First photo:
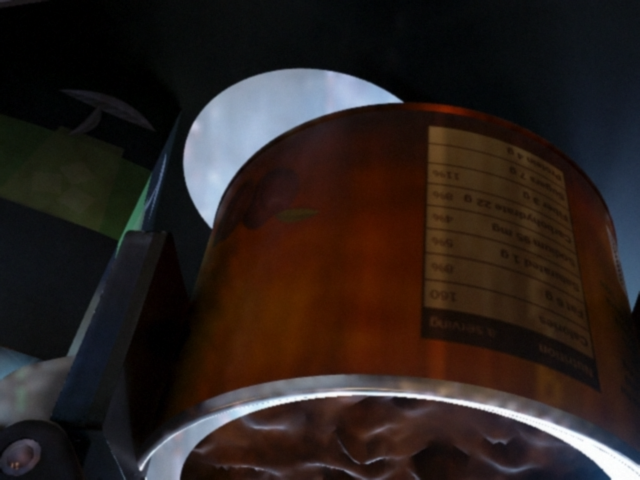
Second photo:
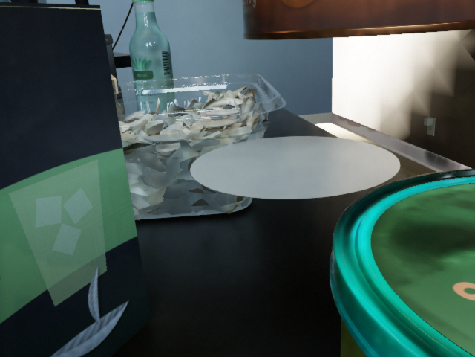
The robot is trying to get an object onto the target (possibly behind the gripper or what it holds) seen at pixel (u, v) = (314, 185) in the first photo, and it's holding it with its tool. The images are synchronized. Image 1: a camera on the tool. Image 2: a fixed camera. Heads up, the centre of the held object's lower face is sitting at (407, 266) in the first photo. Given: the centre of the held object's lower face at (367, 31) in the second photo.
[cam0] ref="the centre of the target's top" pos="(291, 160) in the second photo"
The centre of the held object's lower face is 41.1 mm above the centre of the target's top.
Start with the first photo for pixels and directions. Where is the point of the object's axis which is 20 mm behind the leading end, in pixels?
(403, 340)
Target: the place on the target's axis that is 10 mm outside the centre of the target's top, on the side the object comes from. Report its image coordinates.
(309, 210)
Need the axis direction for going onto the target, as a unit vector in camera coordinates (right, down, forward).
[0.13, -0.69, 0.72]
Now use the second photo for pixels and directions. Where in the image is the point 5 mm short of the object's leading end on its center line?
(368, 15)
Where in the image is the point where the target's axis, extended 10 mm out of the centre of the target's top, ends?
(290, 132)
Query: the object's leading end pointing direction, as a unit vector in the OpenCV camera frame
[0.06, 0.94, 0.35]
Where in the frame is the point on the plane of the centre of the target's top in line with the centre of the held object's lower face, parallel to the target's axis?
(363, 148)
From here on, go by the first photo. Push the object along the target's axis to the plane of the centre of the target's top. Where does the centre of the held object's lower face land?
(414, 151)
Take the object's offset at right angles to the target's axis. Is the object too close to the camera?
Yes.
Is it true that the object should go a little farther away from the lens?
Yes
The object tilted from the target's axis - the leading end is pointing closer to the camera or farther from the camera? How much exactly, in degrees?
1 degree closer
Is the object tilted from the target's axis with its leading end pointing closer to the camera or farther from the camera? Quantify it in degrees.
1 degree closer
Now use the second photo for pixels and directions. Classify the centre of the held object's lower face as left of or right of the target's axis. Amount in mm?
25.3 mm right
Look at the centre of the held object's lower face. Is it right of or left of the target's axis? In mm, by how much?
25.3 mm right
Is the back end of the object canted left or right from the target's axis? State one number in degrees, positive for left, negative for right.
-1
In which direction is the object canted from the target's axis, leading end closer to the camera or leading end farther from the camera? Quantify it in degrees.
1 degree farther
